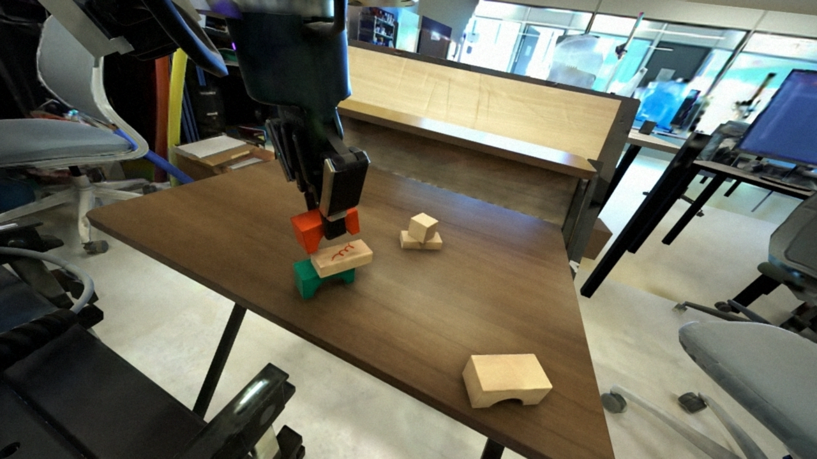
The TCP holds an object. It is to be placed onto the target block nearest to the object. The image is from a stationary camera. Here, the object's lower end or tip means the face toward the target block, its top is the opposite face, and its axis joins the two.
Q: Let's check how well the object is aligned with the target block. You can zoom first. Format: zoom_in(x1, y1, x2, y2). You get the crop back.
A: zoom_in(250, 160, 400, 310)
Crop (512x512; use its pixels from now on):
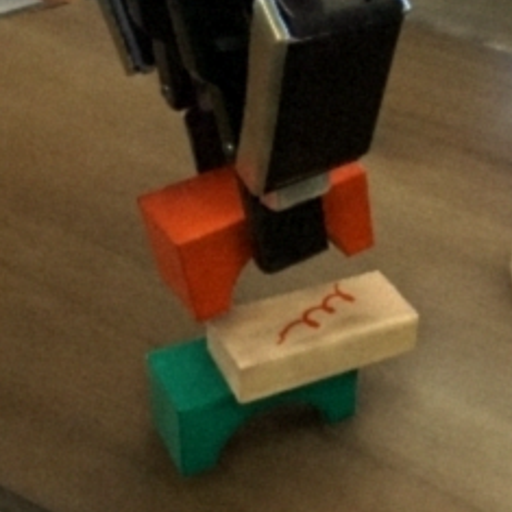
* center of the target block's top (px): (315, 314)
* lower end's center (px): (270, 260)
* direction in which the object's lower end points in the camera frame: [-0.02, 0.80, 0.60]

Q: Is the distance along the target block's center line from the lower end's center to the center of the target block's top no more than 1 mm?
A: no
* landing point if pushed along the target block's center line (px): (269, 292)

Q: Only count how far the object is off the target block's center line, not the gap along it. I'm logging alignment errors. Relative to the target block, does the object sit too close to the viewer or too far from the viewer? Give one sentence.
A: It sits too far from the viewer.

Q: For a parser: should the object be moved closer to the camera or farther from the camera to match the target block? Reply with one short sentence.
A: It should be moved closer to the camera.

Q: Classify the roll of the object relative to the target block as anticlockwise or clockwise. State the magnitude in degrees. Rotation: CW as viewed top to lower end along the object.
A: anticlockwise, 5°

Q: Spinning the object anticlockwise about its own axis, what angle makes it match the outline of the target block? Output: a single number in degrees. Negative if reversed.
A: -5

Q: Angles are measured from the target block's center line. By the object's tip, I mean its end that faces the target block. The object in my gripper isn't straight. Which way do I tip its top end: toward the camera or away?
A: Away from the camera.

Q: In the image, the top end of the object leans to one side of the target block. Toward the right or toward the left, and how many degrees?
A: Toward the left, 9°

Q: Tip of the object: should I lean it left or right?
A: Left.
